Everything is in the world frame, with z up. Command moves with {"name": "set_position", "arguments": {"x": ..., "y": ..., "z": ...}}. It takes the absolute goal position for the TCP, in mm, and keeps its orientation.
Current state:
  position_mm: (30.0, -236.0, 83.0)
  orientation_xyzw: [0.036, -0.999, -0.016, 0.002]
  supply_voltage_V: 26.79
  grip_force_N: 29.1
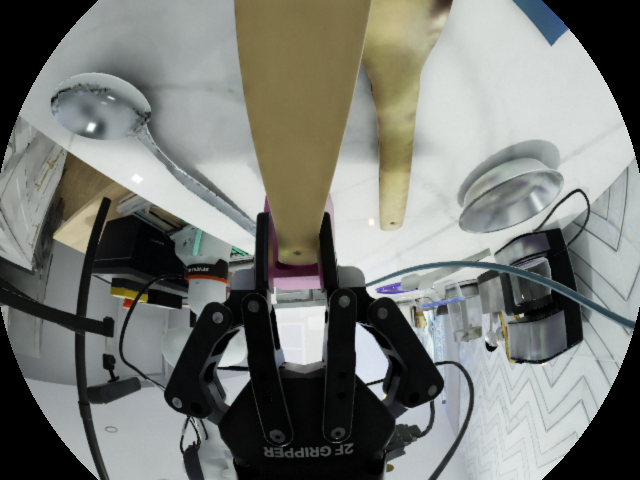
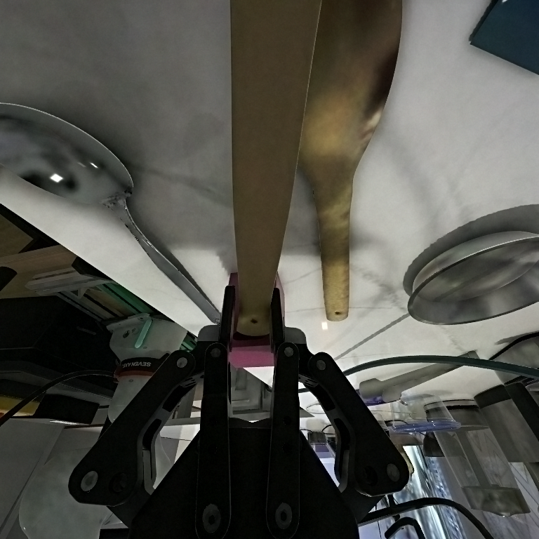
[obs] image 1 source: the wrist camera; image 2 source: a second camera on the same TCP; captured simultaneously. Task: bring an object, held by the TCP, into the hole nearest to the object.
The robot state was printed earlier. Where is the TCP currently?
(30.0, -236.0, 83.0)
